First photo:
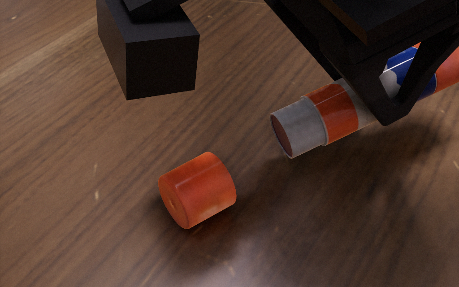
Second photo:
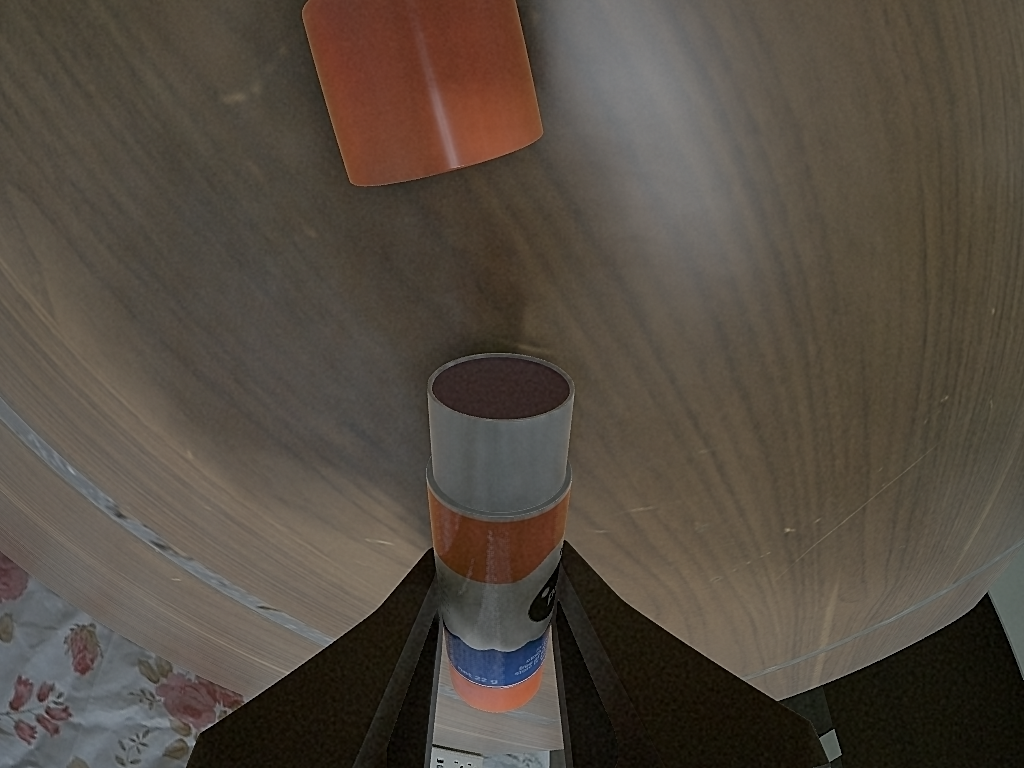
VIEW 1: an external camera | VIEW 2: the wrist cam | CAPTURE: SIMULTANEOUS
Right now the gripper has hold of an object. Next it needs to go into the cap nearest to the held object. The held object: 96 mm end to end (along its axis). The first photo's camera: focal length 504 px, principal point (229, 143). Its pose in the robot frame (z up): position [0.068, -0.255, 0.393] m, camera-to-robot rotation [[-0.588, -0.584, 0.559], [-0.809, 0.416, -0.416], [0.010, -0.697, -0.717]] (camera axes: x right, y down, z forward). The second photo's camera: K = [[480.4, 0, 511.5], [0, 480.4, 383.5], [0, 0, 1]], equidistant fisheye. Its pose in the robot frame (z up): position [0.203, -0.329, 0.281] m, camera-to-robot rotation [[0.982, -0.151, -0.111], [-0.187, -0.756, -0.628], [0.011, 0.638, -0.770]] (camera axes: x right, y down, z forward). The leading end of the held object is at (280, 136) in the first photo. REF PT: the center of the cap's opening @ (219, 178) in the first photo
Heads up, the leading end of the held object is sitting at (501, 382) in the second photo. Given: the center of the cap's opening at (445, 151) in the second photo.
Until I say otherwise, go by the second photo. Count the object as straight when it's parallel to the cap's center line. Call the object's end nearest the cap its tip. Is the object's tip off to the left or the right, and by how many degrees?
The right, 14°
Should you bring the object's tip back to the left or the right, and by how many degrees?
The left, 14°
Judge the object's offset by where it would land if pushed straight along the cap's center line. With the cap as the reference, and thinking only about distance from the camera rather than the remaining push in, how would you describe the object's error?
Closer to the camera than the target
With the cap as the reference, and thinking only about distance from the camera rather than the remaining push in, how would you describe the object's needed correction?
Further from the camera
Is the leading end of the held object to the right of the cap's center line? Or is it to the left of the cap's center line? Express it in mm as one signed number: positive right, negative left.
-0.6
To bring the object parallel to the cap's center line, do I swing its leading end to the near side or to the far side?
near side
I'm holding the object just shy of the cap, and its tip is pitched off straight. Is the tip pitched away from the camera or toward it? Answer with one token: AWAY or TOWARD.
AWAY
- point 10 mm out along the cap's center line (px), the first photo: (236, 168)
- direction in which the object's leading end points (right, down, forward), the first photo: [-0.90, 0.42, -0.13]
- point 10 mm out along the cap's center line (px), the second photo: (461, 215)
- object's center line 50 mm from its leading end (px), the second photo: (497, 579)
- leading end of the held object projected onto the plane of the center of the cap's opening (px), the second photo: (442, 159)
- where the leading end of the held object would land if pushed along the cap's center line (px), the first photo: (218, 169)
